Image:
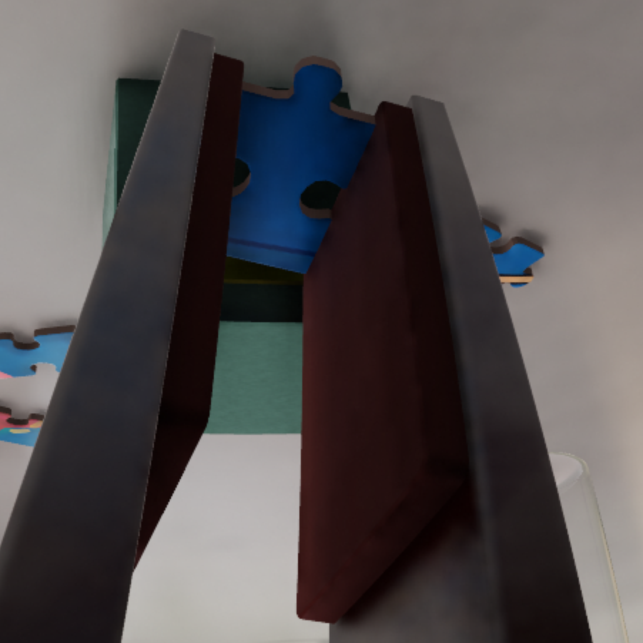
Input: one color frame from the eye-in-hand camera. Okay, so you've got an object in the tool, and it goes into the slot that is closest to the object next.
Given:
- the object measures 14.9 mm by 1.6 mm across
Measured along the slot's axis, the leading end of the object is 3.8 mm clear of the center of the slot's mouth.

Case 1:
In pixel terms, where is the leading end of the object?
[245, 255]
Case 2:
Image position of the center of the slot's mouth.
[244, 262]
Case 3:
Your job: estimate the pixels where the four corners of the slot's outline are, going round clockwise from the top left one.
[163, 241], [321, 247], [326, 281], [164, 276]
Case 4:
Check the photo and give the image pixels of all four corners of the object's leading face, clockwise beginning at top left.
[177, 234], [312, 266], [312, 276], [176, 244]
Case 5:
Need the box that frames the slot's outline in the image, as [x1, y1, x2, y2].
[163, 241, 326, 281]
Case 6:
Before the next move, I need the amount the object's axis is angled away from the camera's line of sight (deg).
49°
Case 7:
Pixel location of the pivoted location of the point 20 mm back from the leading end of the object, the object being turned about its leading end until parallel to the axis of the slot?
[284, 128]
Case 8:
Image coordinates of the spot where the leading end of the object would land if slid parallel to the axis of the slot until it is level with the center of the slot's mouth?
[239, 275]
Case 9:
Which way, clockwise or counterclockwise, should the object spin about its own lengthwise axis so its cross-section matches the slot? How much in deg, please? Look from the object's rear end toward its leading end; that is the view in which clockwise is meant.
counterclockwise, 9°
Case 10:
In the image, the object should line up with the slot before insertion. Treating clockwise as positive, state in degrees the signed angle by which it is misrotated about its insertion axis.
+9°
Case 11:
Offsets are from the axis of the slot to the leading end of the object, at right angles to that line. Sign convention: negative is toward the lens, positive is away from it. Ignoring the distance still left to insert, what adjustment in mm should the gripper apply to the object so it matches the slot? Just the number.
1.9
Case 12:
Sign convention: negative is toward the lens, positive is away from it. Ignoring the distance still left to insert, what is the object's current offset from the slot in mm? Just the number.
-1.9
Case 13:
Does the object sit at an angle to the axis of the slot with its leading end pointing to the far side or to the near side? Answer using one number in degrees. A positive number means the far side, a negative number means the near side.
-12
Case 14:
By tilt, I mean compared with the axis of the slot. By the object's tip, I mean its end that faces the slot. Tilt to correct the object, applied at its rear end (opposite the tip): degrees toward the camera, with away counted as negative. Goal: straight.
12°
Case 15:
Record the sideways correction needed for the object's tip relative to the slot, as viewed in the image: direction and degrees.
Right, 4°
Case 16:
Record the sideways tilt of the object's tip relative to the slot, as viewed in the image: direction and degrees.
Left, 4°
